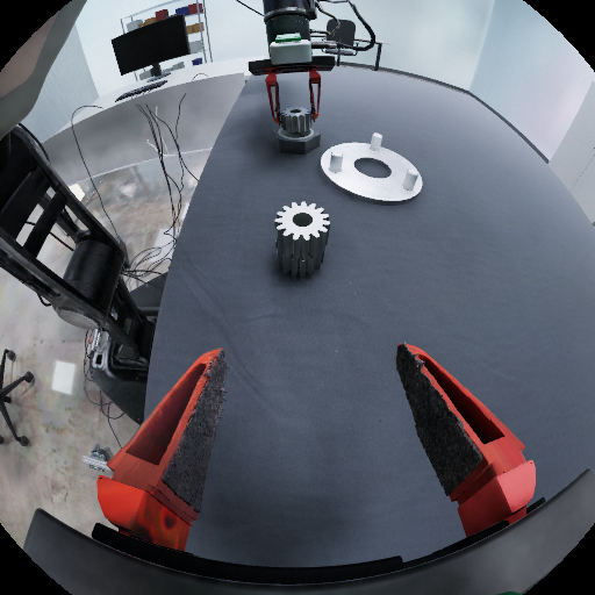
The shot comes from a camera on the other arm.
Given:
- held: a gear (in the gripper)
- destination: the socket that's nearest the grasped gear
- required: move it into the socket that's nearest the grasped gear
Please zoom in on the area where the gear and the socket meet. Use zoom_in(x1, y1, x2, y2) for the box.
zoom_in(220, 80, 340, 200)
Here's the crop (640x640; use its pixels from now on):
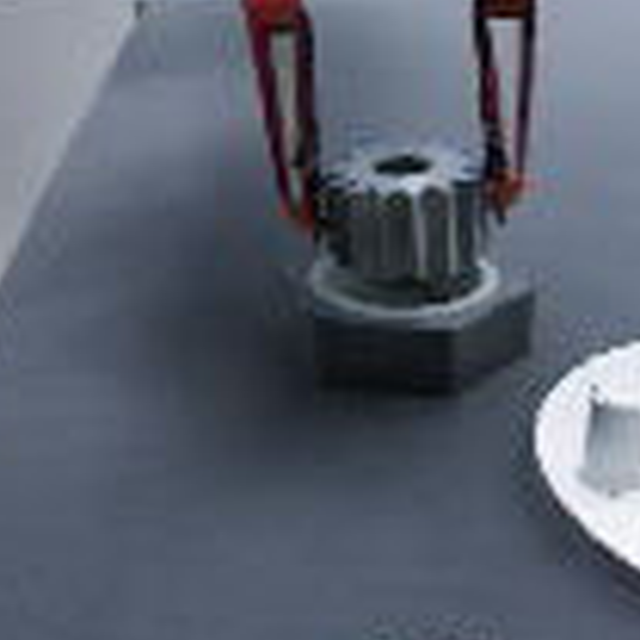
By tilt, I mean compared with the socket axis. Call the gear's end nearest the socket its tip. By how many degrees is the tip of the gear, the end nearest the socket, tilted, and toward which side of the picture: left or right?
4° to the right
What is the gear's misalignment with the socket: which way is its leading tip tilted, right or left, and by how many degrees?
Right, 4 degrees
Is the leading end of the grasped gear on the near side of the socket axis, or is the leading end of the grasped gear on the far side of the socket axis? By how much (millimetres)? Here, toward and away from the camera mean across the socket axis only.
Unclear from this view: somewhere between 7.0 mm to the near side and 10.0 mm to the far side. A closer look or another angle would help.
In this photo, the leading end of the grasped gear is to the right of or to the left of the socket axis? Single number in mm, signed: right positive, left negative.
1.8
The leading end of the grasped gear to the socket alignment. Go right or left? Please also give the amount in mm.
left, 1.8 mm
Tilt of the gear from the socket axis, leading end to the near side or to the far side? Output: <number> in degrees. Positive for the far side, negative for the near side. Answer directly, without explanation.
0
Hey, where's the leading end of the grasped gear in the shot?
(410, 249)
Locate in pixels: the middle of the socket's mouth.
(403, 275)
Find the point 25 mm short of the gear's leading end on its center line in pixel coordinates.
(403, 167)
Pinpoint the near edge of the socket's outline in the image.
(403, 309)
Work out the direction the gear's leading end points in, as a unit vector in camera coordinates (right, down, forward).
[0.07, 0.46, 0.89]
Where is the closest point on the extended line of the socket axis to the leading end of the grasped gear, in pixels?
(403, 247)
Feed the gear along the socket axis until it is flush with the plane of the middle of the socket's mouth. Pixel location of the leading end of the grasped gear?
(410, 277)
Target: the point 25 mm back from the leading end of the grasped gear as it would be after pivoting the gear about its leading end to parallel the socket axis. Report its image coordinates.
(410, 166)
